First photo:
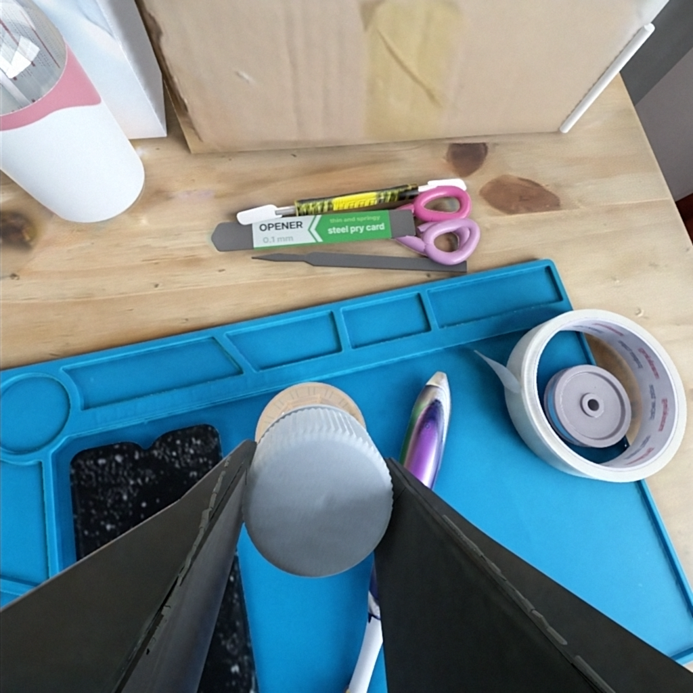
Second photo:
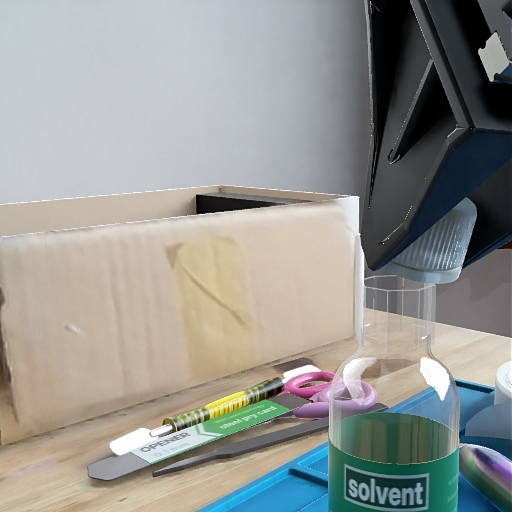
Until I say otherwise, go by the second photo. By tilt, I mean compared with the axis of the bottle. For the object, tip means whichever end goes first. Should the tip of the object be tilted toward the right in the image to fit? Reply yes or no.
yes
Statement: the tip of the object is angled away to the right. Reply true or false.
false
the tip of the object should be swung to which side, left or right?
right
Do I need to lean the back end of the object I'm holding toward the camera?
No.
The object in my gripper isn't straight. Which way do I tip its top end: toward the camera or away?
Away from the camera.
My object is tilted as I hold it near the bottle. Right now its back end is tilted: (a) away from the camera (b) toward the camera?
b
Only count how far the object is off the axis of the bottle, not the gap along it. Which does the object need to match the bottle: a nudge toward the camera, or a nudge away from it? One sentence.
It needs a nudge away from the camera.
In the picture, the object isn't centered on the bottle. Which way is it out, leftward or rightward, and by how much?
Rightward, 5.0 mm
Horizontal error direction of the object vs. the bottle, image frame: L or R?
R
